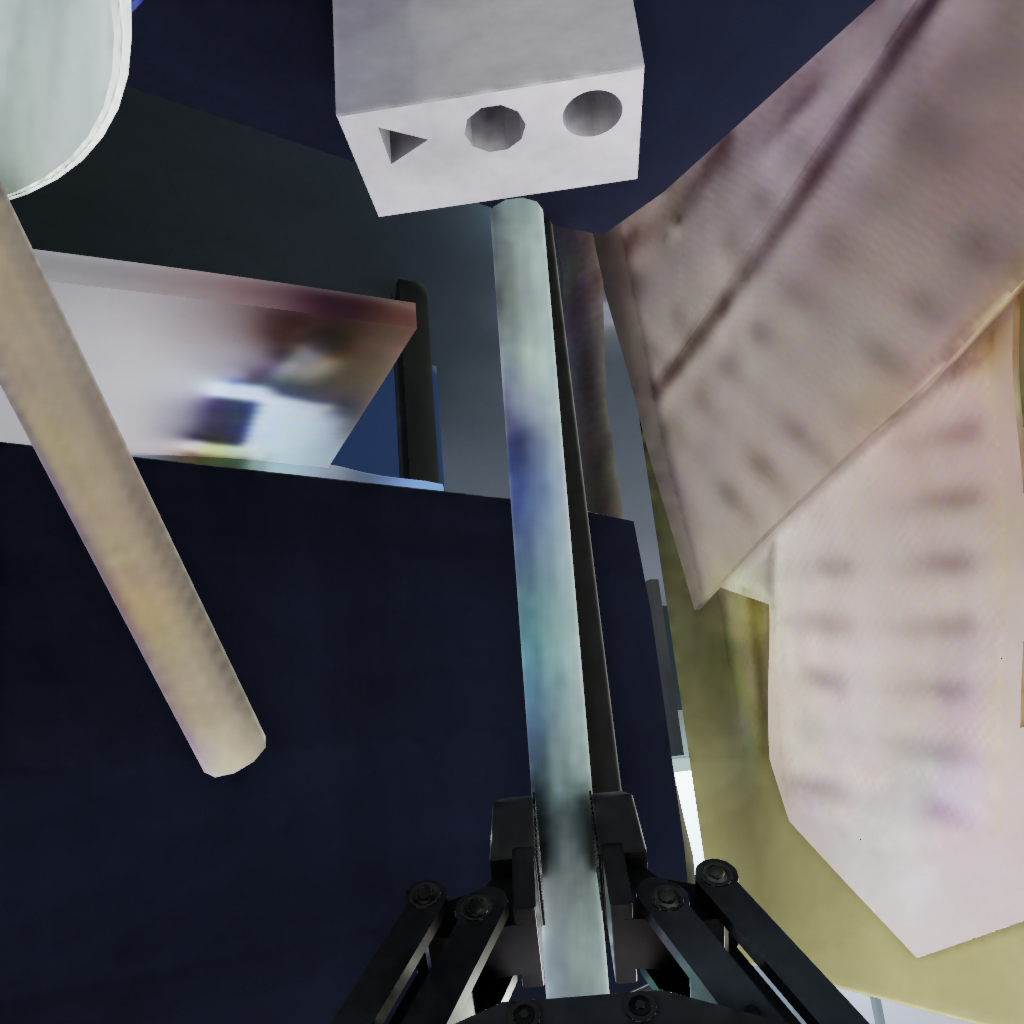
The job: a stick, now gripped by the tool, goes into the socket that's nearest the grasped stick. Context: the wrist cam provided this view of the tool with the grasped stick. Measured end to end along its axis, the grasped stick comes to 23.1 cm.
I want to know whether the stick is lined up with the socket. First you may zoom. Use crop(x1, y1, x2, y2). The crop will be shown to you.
crop(290, 50, 690, 450)
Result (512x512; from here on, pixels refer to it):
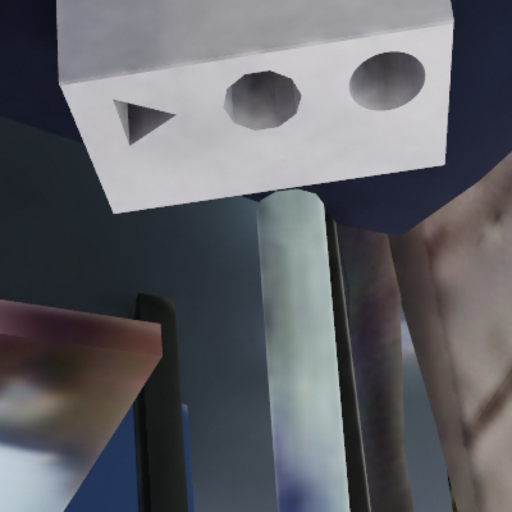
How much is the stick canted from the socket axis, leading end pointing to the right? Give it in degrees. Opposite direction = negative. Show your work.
Leading end at x=290, y=208
50 mm back along its center line: x=309, y=458
If it were straight, that would be at x=315, y=446
The difference has a component of 7.1 px to the left
At about 5.58 px/mm, that's 7.1 / 5.58 = 1.3 mm
Its rear end leans asin(1.3 / 50) = 1° that way, so its leading end points to the right
So: 1
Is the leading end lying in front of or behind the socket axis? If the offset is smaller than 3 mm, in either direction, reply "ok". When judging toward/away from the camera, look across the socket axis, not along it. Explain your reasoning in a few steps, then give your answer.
Leading end at x=290, y=208, socket at x=262, y=101
Gap along the axis ≈ 21.4 mm
Pushed straight in, it lands at x=280, y=116
Its miss has a component of 17.5 px away from the viewer
Scale that way ≈ 3.8 px/mm
Offset = 17.5 / 3.8 = 4.6 mm
So: behind
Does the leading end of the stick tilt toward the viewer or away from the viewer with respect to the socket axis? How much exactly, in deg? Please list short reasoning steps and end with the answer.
If it were straight, the stick would be seen about 53° from end-on
It's seen about 59° from end-on
Its rear end leans 59 - 53 = 6° away from the viewer, so its leading end points toward the viewer
So: 6 deg toward
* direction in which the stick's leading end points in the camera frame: [-0.07, -0.98, 0.18]
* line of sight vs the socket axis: 47 deg
